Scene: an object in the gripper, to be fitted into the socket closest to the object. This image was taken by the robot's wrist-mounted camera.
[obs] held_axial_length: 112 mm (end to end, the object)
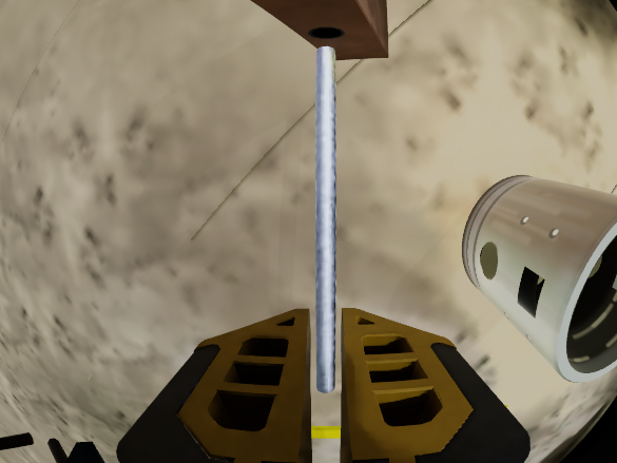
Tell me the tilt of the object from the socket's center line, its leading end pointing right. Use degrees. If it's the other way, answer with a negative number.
0.0
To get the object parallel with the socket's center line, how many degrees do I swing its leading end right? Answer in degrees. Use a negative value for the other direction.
0.0
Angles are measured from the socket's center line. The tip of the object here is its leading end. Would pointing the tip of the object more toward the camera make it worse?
No
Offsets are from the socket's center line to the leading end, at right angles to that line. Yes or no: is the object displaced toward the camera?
No
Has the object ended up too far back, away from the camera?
Yes
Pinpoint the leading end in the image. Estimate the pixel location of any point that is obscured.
[325, 49]
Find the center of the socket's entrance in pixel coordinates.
[326, 33]
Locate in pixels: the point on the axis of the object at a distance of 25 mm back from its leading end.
[325, 122]
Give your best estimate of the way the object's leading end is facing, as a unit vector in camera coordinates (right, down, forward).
[0.00, -1.00, -0.03]
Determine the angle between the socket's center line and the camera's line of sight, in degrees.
69.6
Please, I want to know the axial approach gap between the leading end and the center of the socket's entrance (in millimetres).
3.1
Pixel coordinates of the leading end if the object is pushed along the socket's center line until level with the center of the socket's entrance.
[325, 41]
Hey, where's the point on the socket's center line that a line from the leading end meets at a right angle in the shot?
[326, 42]
